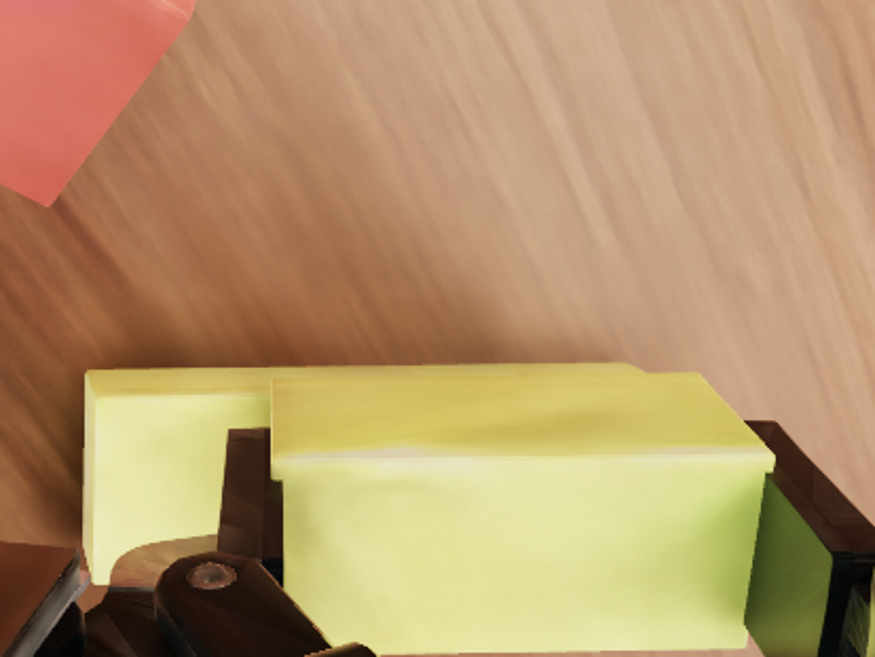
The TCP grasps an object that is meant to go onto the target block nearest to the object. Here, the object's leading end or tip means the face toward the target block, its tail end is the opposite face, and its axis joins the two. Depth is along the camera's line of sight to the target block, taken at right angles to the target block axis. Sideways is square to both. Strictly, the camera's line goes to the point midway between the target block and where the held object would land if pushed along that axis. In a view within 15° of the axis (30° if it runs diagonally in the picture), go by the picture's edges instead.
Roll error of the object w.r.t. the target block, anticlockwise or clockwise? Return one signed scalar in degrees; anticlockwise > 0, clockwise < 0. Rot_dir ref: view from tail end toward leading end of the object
5.0
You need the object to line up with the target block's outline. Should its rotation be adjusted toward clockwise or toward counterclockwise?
It should be adjusted toward clockwise.
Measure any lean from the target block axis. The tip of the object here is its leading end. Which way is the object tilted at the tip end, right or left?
Right
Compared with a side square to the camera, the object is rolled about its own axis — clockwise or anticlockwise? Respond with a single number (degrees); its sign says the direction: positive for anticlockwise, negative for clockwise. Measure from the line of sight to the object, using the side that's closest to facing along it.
-20.2
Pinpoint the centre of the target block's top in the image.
[392, 483]
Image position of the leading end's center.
[480, 462]
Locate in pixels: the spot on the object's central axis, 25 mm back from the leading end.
[510, 547]
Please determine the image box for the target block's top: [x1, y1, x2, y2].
[90, 385, 675, 588]
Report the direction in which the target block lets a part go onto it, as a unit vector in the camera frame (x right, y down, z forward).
[-0.24, -0.34, 0.91]
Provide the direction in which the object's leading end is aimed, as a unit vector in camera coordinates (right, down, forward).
[0.00, -0.39, 0.92]
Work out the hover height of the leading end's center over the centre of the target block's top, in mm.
9 mm
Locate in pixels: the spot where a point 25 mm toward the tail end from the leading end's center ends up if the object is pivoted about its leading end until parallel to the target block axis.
[557, 536]
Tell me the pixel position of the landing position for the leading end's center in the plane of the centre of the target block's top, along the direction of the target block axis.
[458, 440]
